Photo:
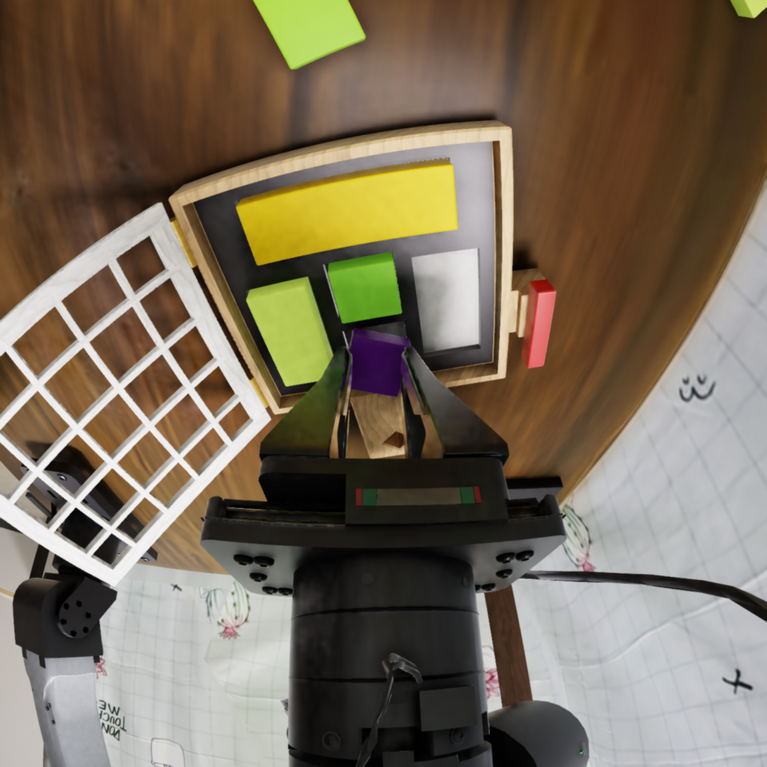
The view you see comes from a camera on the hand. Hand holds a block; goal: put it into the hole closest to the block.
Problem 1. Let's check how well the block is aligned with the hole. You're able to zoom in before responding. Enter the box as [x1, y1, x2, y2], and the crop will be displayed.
[330, 270, 460, 400]
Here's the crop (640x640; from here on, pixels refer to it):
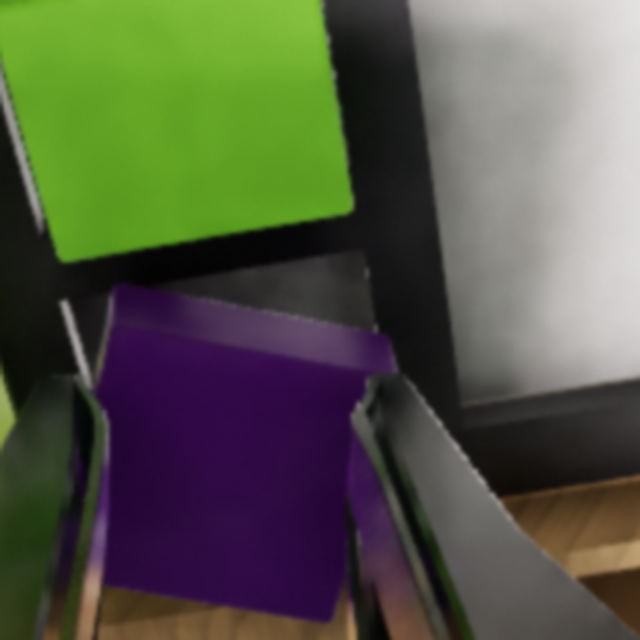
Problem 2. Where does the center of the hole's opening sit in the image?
(236, 388)
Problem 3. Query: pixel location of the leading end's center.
(223, 430)
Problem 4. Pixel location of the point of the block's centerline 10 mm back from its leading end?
(226, 478)
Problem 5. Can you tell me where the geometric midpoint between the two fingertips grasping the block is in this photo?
(229, 443)
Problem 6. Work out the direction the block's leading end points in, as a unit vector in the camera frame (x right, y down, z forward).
[-0.04, -0.51, 0.86]
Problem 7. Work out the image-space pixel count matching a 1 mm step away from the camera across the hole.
7.5
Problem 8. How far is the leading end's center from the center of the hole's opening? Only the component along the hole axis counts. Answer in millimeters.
5.8 mm
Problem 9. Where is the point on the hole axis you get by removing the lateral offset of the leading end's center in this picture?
(240, 427)
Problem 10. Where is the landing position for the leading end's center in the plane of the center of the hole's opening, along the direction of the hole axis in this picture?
(220, 391)
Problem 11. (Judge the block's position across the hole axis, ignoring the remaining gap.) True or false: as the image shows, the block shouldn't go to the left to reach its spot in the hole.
True
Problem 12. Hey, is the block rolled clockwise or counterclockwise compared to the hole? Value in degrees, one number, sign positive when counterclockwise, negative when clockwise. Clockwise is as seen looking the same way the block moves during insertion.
-23
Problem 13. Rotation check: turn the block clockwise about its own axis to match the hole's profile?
No
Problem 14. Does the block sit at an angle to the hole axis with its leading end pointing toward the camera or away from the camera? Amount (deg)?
Away, 15 degrees
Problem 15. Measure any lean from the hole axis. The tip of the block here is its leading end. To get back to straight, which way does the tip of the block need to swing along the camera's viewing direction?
Toward the camera
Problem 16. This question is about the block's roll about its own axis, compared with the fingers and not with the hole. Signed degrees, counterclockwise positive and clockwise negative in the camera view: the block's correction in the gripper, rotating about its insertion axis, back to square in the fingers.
10°
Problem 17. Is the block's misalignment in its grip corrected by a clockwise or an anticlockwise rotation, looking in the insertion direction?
Anticlockwise
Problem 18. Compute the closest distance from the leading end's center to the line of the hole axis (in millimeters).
1.7 mm
